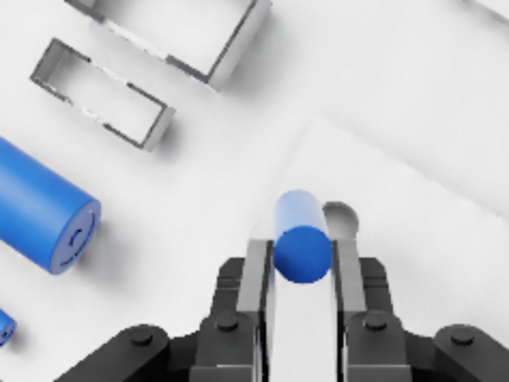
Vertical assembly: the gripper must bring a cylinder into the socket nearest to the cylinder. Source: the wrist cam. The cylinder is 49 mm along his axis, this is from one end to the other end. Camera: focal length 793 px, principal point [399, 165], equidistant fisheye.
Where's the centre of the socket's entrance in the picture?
[334, 225]
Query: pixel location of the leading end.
[297, 213]
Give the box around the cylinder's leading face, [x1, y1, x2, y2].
[272, 189, 322, 237]
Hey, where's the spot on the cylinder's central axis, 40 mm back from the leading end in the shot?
[302, 246]
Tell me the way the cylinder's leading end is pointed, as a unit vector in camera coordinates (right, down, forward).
[-0.15, -0.16, 0.97]
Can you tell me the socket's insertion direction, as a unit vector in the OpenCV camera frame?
[-0.01, 0.08, 1.00]
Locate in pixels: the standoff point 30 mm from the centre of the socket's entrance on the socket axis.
[328, 224]
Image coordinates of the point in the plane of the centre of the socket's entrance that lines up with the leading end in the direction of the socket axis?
[304, 215]
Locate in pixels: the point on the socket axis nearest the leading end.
[330, 225]
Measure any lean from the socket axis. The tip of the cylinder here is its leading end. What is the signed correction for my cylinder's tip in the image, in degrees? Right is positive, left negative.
8.1°
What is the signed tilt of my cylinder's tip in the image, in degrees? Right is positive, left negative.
-8.1°
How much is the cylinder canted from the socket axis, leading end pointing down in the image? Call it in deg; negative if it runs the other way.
-14.0
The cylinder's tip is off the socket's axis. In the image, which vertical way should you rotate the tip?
Down
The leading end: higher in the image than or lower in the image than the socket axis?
higher
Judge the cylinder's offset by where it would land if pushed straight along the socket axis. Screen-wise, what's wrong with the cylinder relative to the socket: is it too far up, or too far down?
It's too far up on the screen.
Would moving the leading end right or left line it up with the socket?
right
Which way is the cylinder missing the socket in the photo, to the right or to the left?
It's missing it to the left.
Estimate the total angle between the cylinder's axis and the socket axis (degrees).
16.3°
